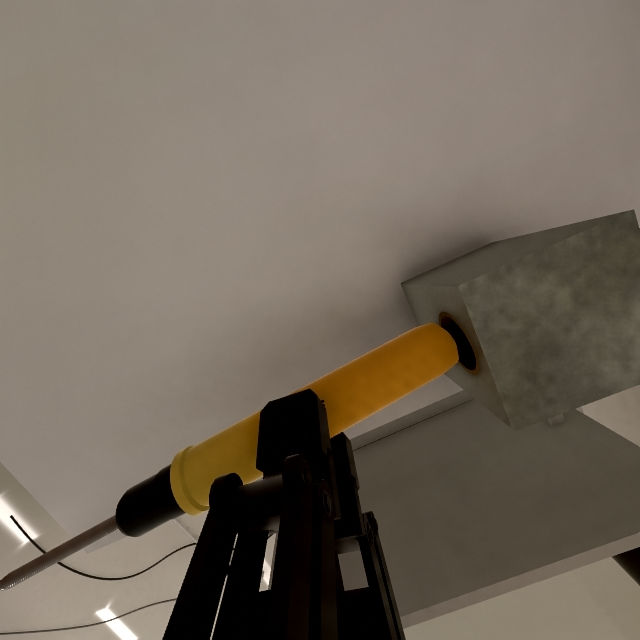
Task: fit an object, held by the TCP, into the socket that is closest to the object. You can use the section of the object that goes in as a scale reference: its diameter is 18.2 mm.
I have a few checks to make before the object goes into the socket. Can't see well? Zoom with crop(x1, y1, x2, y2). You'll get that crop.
crop(300, 230, 540, 470)
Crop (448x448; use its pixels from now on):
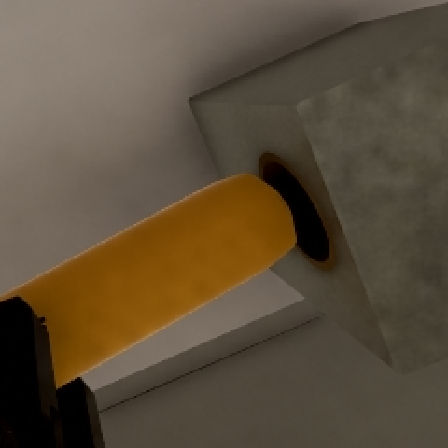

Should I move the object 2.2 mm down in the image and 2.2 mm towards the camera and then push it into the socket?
No. Tilt the object's rear end 6° up in the image and 6° away from the camera, pivoting on its leading end. Then make that move, and push it straight in.
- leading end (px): (274, 205)
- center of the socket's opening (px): (293, 210)
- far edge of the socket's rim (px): (277, 216)
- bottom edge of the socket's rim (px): (322, 262)
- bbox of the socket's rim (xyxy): [263, 160, 329, 262]
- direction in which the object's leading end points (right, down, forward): [0.88, -0.47, 0.04]
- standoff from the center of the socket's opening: 1.9 mm
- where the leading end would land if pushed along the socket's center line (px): (283, 201)
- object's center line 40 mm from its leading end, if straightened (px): (77, 287)
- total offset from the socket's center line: 3.1 mm
